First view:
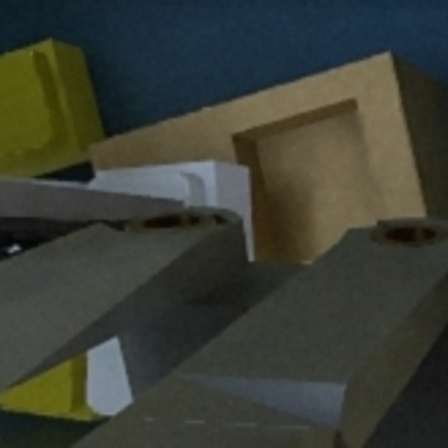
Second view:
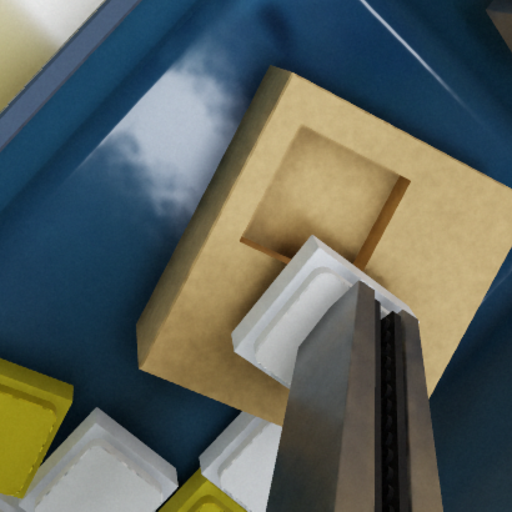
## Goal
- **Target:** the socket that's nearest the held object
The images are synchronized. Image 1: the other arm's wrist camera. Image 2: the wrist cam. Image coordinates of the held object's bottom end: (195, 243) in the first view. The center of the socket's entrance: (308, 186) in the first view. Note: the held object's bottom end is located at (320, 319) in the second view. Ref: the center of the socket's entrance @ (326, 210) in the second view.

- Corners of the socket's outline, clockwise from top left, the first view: (230, 134), (355, 96), (388, 241), (262, 272)
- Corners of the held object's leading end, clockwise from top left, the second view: (311, 233), (408, 306), (329, 401), (230, 333)
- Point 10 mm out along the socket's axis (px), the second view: (336, 220)
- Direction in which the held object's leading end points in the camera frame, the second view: [-0.12, -0.21, 0.97]
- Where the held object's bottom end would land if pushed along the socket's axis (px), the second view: (310, 304)
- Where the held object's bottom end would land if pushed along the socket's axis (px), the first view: (228, 244)
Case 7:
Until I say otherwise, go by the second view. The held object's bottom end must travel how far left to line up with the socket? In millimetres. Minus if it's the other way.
-3.9
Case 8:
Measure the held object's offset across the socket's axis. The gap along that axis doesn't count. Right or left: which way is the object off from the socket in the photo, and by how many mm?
Left, 3.9 mm
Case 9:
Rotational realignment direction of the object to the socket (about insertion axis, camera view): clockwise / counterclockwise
counterclockwise
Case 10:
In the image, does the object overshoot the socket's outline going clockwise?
Yes.
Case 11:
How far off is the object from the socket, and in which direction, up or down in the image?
24.5 mm down
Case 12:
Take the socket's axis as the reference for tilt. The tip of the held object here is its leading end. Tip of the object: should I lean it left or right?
Left.
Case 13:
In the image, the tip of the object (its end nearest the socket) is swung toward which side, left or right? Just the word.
right
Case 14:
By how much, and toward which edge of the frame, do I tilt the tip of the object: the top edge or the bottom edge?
3° toward the bottom edge
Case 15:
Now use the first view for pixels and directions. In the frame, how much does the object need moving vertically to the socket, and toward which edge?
14.9 mm, toward the top edge
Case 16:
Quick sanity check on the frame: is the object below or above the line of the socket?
Below
